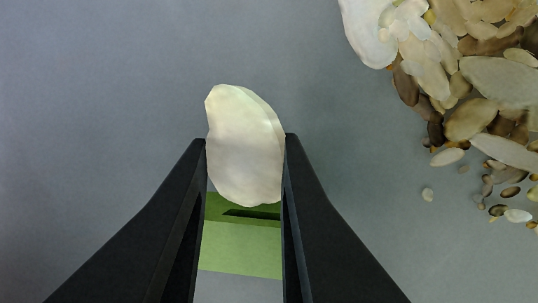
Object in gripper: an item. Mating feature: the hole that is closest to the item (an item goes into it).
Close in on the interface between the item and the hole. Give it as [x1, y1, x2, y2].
[150, 30, 390, 270]
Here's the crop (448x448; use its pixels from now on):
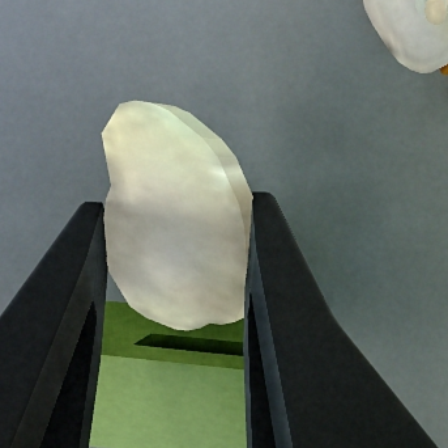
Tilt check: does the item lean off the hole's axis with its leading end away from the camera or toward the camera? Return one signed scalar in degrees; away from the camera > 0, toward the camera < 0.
1
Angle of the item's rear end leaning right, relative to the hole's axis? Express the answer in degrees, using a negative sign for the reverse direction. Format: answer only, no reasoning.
0
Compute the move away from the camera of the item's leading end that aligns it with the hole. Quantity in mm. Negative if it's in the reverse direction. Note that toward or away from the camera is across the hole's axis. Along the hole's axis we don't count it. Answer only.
3
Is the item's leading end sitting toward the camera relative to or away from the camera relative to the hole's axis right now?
toward
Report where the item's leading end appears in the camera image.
(191, 327)
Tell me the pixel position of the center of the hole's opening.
(203, 345)
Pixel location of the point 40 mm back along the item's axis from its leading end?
(163, 146)
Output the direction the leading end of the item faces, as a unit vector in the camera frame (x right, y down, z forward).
[0.07, 0.72, 0.69]
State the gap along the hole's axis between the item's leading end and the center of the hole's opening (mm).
9 mm
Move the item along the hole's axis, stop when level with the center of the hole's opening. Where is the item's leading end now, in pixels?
(196, 359)
